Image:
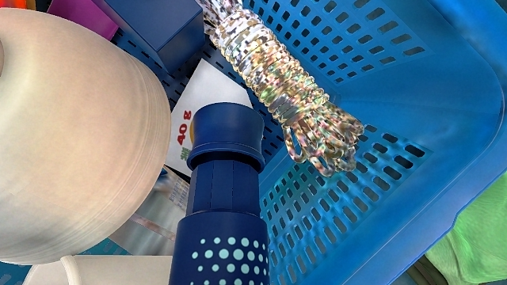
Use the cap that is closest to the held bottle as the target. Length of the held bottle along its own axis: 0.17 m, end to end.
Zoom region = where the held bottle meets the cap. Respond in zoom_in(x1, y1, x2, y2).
zoom_in(80, 55, 310, 285)
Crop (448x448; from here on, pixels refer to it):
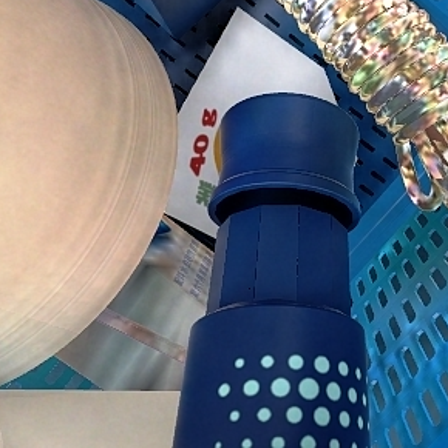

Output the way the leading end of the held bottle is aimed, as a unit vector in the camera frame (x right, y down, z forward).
[-0.02, -0.81, 0.58]

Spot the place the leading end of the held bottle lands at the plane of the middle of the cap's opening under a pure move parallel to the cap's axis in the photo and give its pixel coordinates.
x=284, y=224

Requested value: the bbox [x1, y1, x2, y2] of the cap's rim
[215, 187, 353, 242]

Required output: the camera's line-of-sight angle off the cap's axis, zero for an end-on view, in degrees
67°

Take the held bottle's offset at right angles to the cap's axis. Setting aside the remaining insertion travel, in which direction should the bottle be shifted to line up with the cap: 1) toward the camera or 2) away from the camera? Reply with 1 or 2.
1

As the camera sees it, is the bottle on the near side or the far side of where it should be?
the far side

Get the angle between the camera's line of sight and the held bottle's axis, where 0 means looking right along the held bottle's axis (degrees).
62°

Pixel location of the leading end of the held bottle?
x=283, y=237

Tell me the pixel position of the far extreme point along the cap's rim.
x=283, y=241

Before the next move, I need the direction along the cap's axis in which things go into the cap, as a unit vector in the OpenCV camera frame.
[0.01, -0.88, 0.48]

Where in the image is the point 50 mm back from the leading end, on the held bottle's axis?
x=275, y=408

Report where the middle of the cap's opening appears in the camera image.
x=284, y=217

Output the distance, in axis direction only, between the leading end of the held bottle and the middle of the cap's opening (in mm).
4.7 mm

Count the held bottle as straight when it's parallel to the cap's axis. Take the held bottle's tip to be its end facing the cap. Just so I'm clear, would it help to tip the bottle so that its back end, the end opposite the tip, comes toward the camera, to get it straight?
No

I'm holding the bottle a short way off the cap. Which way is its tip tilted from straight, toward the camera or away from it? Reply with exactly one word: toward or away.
away

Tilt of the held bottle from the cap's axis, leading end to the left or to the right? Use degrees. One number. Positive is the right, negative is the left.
-1

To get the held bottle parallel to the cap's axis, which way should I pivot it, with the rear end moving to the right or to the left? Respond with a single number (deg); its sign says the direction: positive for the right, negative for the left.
-1
